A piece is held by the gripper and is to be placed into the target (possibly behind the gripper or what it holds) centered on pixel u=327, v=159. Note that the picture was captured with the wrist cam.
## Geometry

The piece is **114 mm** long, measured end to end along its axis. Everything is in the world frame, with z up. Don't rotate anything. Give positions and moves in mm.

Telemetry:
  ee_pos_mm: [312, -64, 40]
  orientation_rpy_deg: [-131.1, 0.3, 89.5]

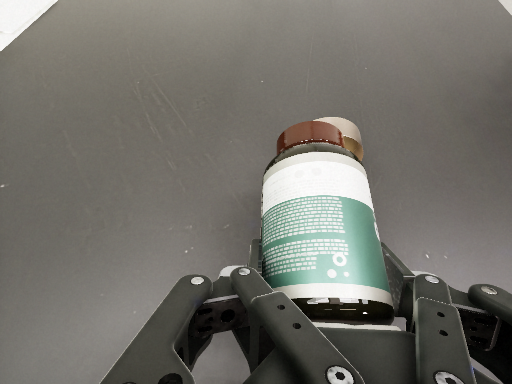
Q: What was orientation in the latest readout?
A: [-131.1, 0.3, 89.5]

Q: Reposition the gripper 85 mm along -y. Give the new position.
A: [312, -149, 40]
